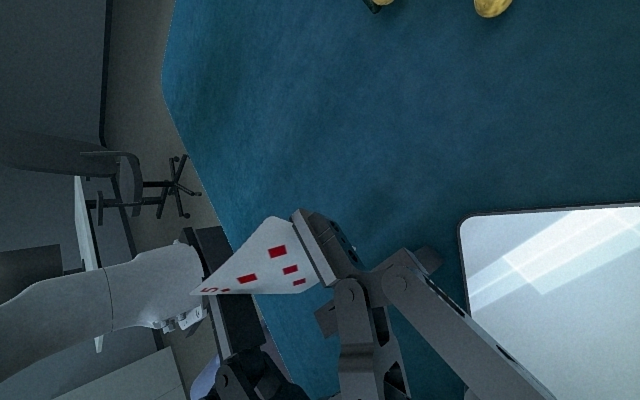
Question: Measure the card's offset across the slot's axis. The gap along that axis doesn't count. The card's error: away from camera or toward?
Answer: Away from the camera.

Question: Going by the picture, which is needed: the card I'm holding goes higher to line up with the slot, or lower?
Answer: lower

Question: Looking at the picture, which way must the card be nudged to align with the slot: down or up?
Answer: Down
